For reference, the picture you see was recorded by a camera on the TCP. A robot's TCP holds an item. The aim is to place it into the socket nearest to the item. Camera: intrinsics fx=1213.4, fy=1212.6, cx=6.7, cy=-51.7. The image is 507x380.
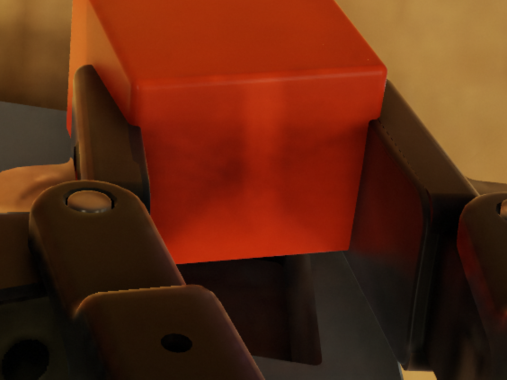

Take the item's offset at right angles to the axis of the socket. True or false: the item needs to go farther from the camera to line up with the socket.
False

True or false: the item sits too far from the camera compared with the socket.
True

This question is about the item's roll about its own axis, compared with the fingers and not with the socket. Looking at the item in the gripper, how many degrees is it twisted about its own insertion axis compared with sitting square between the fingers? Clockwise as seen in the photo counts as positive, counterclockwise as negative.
-9°

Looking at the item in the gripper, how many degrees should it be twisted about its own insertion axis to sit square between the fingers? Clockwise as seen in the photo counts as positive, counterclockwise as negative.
9°

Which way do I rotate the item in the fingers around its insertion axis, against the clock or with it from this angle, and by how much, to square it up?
With the clock, 9°

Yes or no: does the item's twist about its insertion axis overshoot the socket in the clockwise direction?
No

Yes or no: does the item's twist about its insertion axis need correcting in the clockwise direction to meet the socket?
Yes

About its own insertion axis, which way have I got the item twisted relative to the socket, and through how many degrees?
Counterclockwise, through 15 degrees.

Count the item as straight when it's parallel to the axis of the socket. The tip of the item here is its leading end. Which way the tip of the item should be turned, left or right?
It should be turned to the left.

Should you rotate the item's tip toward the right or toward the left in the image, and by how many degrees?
Toward the left, 5°
